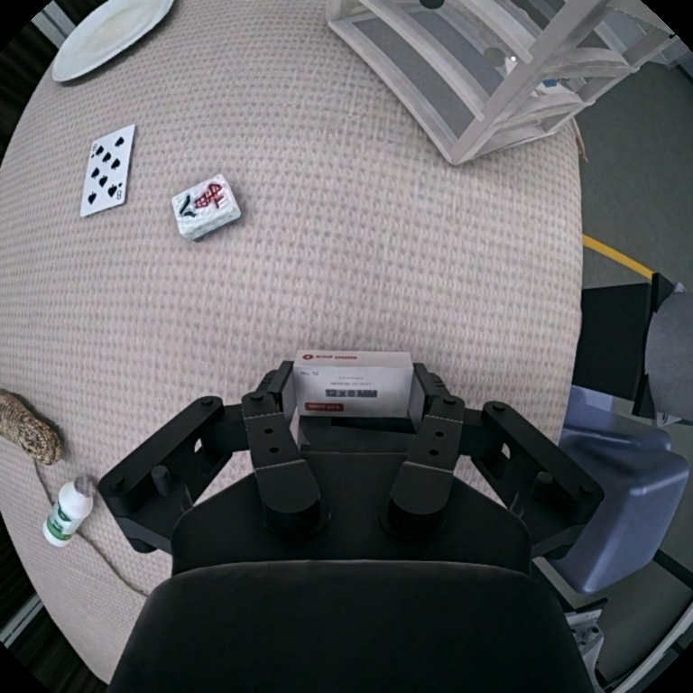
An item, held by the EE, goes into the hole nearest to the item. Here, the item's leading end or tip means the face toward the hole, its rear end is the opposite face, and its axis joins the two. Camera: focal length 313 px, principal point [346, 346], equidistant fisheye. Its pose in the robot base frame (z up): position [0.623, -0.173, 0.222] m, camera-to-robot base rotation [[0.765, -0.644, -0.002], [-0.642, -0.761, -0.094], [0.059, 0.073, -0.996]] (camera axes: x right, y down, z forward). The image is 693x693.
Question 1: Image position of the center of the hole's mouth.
[383, 423]
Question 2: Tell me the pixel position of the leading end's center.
[352, 407]
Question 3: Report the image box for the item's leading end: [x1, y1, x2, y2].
[297, 397, 406, 417]
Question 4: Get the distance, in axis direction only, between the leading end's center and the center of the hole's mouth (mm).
8.1 mm
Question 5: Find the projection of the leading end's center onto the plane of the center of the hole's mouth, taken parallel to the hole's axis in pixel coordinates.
[349, 420]
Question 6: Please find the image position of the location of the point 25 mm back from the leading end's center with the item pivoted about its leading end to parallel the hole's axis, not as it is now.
[360, 363]
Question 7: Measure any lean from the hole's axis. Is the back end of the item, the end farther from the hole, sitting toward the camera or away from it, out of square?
Toward the camera
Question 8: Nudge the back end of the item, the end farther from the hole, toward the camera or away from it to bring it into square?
Away from it
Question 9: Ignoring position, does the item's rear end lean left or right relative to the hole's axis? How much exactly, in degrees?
left, 6°
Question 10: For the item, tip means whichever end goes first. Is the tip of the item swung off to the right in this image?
Yes.
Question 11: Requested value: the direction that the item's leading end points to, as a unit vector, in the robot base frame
[-0.58, -0.71, -0.41]
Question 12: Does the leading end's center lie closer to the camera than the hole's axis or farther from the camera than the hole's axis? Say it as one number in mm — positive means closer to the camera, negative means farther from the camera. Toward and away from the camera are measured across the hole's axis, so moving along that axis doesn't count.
4.8
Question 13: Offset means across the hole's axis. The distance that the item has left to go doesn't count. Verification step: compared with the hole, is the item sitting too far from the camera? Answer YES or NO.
NO
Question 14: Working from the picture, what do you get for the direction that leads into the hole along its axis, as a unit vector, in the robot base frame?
[-0.72, -0.64, -0.25]
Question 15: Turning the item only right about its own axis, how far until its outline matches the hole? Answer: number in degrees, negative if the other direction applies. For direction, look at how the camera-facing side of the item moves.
1
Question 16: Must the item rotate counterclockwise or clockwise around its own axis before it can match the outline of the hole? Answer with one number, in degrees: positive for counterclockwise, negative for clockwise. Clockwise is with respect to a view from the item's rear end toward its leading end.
1
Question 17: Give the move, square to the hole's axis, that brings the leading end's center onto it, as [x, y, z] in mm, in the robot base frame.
[12.5, -13.6, -1.3]
